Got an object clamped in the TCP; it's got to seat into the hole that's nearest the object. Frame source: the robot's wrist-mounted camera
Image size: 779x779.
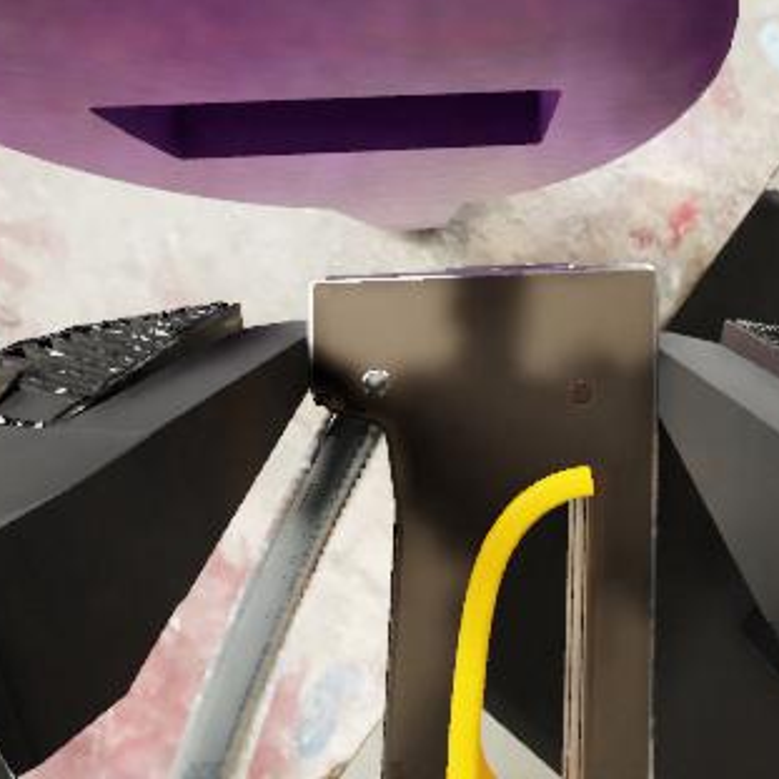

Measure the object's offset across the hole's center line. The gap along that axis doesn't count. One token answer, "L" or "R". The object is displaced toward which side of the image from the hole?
R
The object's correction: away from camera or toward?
Toward the camera.
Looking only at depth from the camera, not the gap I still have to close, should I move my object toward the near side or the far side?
Toward the near side.
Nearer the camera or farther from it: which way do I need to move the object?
Nearer the camera.
